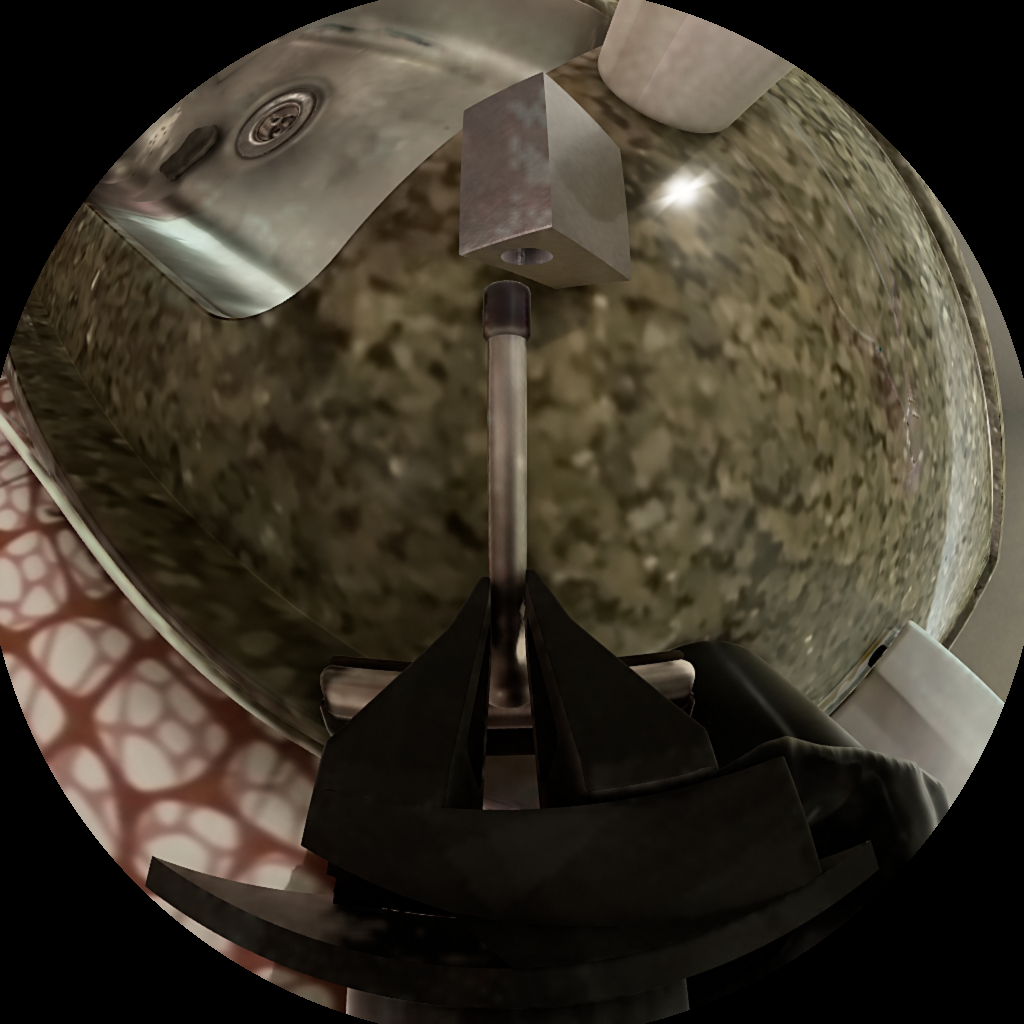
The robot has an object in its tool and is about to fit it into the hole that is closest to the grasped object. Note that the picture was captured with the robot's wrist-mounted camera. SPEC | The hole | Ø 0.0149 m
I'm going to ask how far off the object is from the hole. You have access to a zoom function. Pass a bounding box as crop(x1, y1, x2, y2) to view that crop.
crop(380, 180, 670, 470)
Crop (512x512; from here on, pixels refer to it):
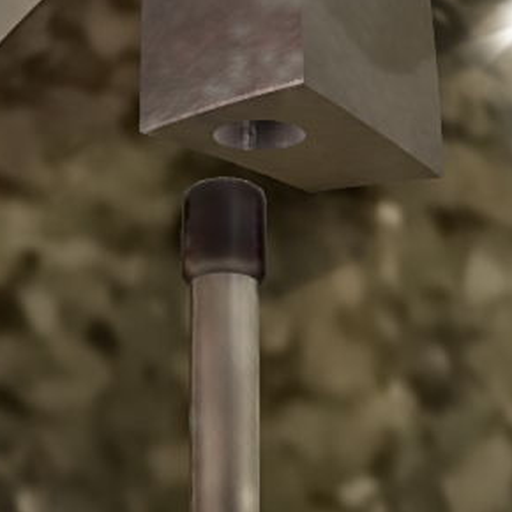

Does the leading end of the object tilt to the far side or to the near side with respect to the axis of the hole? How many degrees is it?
Far side, 12°

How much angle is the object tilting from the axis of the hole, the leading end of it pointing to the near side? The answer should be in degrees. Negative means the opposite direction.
-12

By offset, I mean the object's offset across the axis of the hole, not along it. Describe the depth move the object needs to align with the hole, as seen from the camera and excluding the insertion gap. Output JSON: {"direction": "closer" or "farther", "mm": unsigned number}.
{"direction": "closer", "mm": 5.3}

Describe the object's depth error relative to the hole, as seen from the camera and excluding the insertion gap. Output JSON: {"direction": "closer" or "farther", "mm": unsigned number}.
{"direction": "farther", "mm": 5.3}
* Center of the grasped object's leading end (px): (223, 193)
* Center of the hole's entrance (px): (259, 135)
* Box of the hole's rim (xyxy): [213, 119, 305, 149]
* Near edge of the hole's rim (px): (260, 119)
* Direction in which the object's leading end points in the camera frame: [0.00, -0.99, -0.13]
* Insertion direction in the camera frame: [-0.01, -0.94, -0.33]
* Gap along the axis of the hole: 9.0 mm
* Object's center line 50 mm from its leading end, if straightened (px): (227, 476)
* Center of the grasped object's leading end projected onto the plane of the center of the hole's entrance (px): (223, 146)
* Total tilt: 12°
